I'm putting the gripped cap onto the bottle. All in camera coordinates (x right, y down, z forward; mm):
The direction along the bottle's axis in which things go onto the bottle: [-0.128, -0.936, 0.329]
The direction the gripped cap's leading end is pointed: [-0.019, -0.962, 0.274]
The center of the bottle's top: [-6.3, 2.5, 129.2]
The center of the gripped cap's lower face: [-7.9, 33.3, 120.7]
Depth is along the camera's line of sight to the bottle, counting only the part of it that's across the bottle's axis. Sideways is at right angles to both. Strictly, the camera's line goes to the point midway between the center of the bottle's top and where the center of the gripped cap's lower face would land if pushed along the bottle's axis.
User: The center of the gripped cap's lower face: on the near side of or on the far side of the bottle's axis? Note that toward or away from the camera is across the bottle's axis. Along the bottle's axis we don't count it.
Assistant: far side

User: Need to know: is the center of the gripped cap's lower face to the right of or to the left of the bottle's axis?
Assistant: left

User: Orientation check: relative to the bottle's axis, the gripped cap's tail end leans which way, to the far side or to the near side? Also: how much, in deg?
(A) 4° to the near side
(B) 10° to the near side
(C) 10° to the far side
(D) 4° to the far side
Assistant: D

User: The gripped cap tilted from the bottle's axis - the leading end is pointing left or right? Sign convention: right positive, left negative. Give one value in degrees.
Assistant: +6
